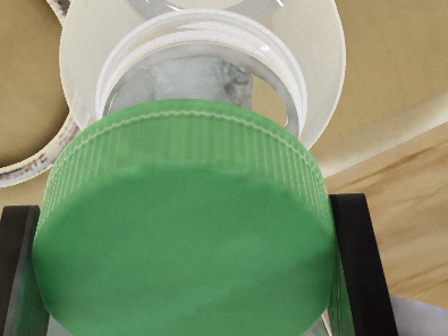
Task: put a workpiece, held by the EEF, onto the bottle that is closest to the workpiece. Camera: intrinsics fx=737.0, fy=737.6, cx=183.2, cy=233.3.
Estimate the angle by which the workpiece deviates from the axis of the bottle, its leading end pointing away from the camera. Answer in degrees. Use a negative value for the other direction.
-4.7
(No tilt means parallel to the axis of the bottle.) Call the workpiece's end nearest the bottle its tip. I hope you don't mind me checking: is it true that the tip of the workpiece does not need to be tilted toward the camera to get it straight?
Yes
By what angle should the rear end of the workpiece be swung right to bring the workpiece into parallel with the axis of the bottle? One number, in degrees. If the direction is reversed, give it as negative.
-1.0
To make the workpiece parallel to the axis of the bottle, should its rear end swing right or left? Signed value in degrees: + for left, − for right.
1.0
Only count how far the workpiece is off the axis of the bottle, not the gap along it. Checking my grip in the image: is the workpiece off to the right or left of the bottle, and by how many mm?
Left, 2.4 mm
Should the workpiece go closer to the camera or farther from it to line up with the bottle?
Farther
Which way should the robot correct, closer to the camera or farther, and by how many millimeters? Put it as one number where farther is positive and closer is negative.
+0.7 mm
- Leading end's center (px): (185, 216)
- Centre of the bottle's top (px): (199, 135)
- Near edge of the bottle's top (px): (203, 41)
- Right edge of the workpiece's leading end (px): (326, 219)
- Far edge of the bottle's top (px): (196, 215)
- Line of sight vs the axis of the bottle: 31.7 deg
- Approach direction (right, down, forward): [0.03, -0.63, 0.77]
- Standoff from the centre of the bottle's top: 32.9 mm
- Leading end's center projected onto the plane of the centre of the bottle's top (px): (189, 133)
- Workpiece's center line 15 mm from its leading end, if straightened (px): (183, 263)
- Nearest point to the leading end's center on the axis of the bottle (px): (197, 219)
